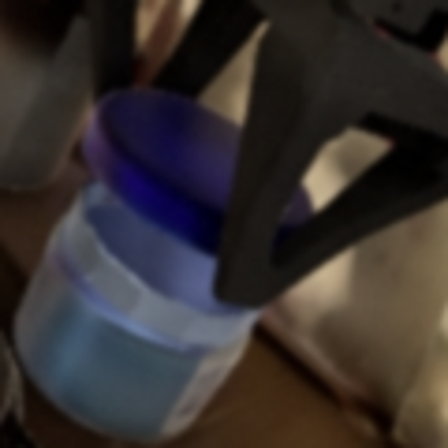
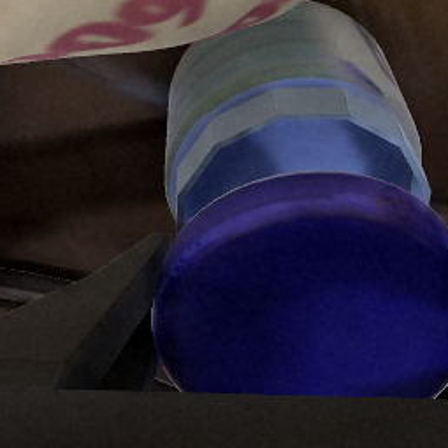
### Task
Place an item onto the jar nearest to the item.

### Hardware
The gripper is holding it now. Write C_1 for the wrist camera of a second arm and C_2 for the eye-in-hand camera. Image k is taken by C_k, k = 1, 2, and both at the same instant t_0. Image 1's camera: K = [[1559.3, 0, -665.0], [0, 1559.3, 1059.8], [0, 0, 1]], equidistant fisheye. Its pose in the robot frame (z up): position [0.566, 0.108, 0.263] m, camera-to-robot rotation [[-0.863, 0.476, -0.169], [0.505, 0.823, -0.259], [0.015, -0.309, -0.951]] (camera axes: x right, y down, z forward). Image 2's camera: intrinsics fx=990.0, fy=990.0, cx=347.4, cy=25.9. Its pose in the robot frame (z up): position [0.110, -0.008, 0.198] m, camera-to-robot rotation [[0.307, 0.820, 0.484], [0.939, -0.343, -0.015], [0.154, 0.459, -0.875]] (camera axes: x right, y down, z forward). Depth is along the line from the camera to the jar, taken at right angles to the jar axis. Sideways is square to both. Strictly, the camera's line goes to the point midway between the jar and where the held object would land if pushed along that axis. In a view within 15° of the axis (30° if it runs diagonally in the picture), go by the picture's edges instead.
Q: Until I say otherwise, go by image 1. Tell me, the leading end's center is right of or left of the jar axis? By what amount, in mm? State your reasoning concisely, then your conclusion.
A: Leading end at (192, 197), jar at (176, 241)
Gap along the axis ≈ 16.3 mm
Pushed straight on, it lands at (166, 242)
Its miss has a component of 8.4 px left
Scale that way ≈ 4.05 px/mm
Offset = 8.4 / 4.05 = 2.1 mm
So: 2.1 mm left
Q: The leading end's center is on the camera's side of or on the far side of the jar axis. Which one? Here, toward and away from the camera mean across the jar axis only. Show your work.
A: Image 1: leading end at (192, 197), jar at (176, 241)
Image 2: leading end at (316, 287), jar at (304, 220)
Let g be the gap along the axis, d the offset away from image 1's camera, and s the offset to the right in image 1
s ≈ -2.1 mm
In image 1 it looks 12.1 mm out along the axis: 0.84 g + 0.54 d = 12.1
In image 2 it looks 13.0 mm out along the axis: 0.63 g - 0.64 d - 0.44 s = 13.0
Solving: g = 16.3 mm, d = -2.9 mm
So: Camera's side
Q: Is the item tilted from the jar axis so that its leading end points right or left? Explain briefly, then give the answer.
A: Leading end at (192, 197)
10 mm back along its center line: (206, 165)
If it were straight, that would be at (208, 168)
The difference has a component of 3.0 px left
At about 4.26 px/mm, that's 3.0 / 4.26 = 0.7 mm
Its tail end leans asin(0.7 / 10) = 4° that way, so its leading end points right
So: Right
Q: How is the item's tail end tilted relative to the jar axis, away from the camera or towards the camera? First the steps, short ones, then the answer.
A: If it were straight, the item would be seen about 59° from end-on
It's seen about 64° from end-on
Its tail end leans 64 - 59 = 5° away from the camera, so its leading end points towards the camera
So: Away
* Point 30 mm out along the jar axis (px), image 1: (224, 157)
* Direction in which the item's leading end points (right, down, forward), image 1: [-0.01, 0.42, 0.91]
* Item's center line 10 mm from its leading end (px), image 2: (316, 324)
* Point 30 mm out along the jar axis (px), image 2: (323, 325)
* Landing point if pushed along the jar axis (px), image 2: (306, 234)
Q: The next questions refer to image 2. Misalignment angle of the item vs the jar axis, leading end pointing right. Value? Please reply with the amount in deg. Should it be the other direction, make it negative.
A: 6
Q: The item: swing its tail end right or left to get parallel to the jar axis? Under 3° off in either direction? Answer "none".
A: Right
